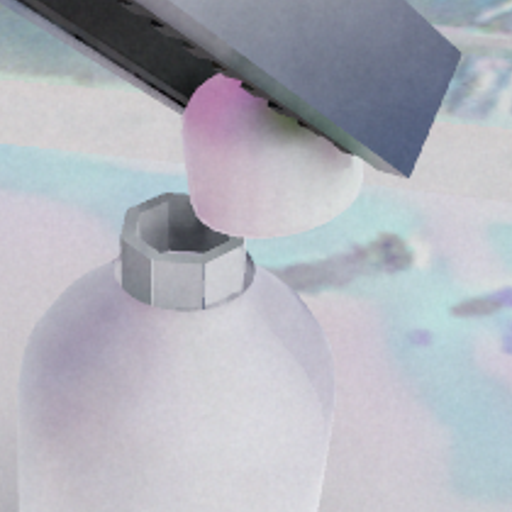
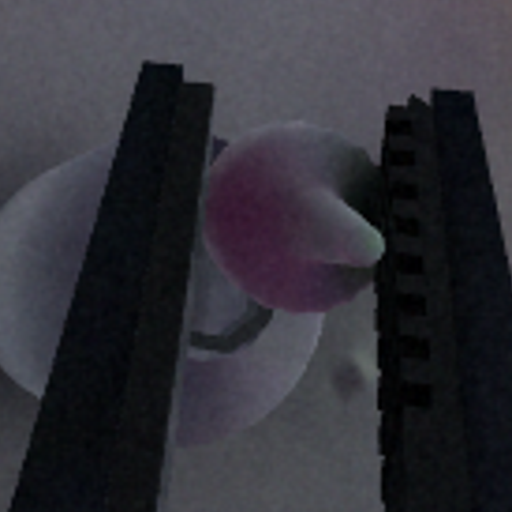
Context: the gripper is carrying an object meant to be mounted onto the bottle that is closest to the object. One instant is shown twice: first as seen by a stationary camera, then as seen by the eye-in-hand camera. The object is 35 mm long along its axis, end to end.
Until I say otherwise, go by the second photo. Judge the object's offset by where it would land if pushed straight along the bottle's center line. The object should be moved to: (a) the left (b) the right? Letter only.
a
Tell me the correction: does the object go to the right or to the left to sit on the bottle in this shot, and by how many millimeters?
To the left, 6 millimeters
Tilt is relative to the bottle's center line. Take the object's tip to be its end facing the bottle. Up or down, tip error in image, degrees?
Up 7.7°
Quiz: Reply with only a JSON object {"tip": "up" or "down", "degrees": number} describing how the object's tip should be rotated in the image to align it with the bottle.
{"tip": "down", "degrees": 7.7}
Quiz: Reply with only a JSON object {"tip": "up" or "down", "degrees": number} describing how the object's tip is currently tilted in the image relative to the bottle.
{"tip": "up", "degrees": 7.7}
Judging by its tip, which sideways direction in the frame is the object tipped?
Right
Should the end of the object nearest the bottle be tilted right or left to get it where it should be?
left
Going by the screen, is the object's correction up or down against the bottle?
The correction is down on the screen.
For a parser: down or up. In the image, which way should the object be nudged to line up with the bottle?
down
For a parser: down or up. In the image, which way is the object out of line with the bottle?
up
